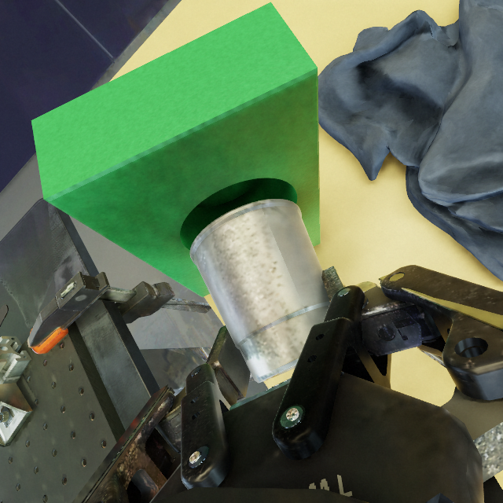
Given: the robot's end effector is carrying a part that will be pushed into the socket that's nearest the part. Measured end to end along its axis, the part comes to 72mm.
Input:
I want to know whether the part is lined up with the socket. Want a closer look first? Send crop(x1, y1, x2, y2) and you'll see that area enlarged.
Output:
crop(120, 100, 380, 360)
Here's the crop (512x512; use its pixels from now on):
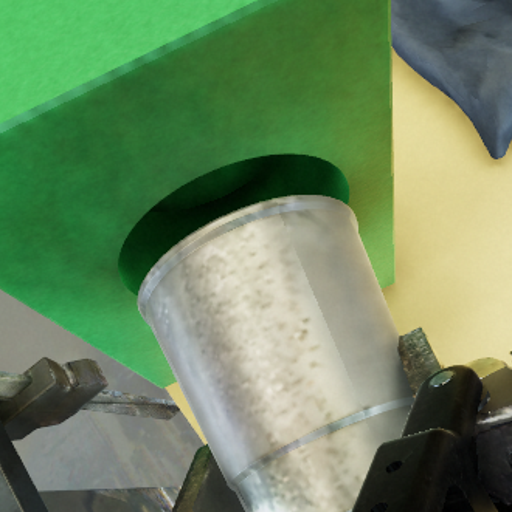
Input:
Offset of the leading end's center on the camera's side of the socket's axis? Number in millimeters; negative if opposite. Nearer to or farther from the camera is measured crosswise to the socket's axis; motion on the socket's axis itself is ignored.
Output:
-4.7
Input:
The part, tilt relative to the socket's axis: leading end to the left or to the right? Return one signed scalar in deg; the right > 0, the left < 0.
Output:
-1
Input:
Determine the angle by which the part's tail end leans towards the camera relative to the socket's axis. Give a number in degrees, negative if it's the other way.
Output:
-1
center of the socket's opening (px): (238, 239)
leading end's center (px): (249, 268)
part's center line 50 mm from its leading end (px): (325, 434)
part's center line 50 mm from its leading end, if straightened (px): (322, 434)
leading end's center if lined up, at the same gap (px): (247, 260)
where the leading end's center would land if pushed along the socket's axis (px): (240, 247)
